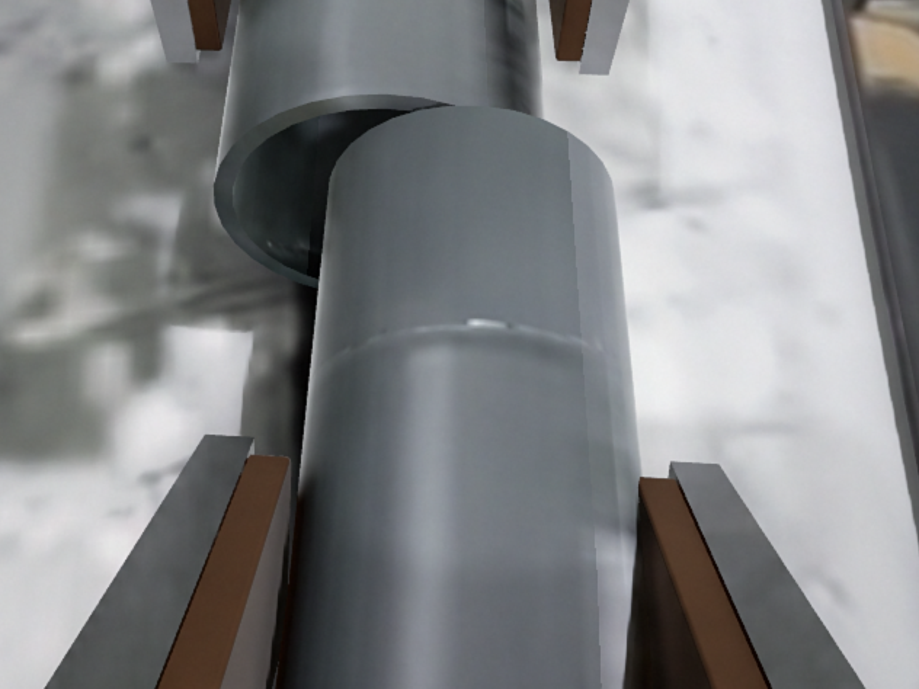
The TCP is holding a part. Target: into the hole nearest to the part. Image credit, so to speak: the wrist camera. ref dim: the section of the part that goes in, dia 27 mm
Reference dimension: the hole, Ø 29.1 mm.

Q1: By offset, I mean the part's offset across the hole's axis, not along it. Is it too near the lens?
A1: Yes

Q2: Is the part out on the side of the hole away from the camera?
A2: No

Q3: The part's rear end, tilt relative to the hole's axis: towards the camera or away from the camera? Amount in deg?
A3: Towards, 2°

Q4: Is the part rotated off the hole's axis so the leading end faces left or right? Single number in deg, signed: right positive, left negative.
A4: 3
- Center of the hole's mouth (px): [383, 205]
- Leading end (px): [471, 205]
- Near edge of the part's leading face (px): [477, 104]
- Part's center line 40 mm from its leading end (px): [454, 635]
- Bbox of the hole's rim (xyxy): [235, 105, 532, 284]
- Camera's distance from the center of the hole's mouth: 10.6 cm
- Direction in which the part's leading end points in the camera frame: [0.05, -0.82, 0.58]
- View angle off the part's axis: 51°
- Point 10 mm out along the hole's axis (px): [380, 292]
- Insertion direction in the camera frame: [-0.01, -0.84, 0.54]
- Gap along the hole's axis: 2.7 mm
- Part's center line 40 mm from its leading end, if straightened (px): [482, 642]
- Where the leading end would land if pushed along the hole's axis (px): [470, 182]
